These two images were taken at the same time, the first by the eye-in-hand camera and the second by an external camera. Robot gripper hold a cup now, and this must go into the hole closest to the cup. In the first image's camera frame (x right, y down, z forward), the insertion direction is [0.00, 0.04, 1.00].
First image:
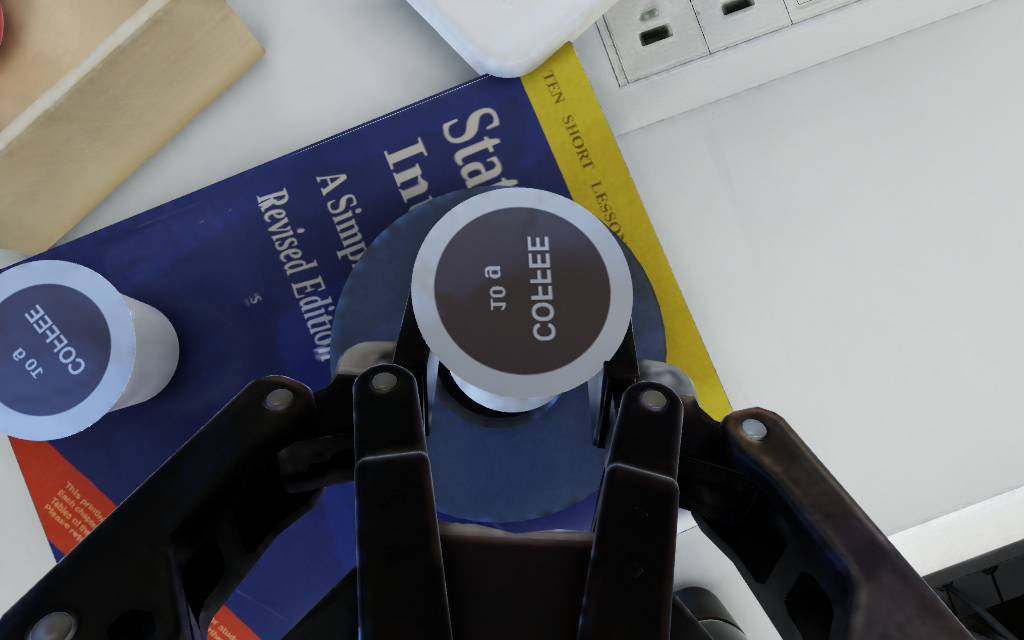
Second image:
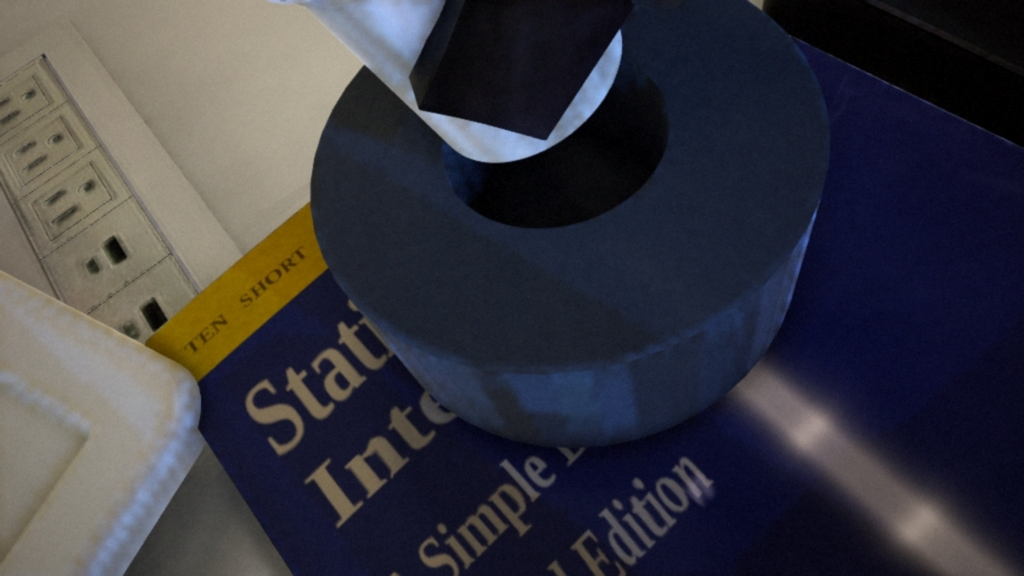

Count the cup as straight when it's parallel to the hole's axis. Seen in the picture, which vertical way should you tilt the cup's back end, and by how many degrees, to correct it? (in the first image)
Down, 16°

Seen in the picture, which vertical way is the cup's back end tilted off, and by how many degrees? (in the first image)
Up, 16°

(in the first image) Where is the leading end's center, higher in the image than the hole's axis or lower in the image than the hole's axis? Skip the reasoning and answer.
Higher

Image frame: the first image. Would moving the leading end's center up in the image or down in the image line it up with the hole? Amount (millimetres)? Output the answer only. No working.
Down, 1.7 mm

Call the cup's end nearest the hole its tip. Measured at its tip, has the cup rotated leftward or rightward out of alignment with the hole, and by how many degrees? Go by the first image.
Leftward, 3°

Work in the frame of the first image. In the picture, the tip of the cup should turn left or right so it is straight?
right
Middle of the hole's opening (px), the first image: (498,352)
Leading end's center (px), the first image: (511,346)
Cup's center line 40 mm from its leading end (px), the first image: (520,298)
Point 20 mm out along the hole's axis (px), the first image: (497,353)
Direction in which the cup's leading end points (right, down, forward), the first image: [-0.05, 0.31, 0.95]
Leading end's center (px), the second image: (526,77)
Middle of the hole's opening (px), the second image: (552,132)
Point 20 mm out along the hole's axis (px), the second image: (535,54)
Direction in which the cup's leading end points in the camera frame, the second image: [0.45, 0.40, 0.80]
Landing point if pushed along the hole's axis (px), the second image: (537,122)
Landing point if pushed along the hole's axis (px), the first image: (511,346)
